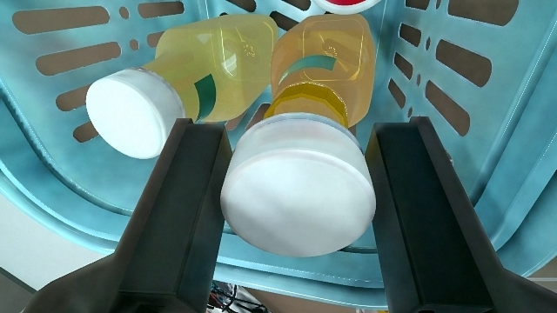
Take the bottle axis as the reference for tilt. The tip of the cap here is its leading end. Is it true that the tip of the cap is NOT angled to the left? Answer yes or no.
no
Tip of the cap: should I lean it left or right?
Right.
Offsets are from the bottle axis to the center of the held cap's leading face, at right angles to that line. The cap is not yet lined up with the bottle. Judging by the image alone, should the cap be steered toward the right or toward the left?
Toward the left
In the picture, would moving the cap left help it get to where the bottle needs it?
Yes
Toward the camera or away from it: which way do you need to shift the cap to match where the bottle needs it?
Away
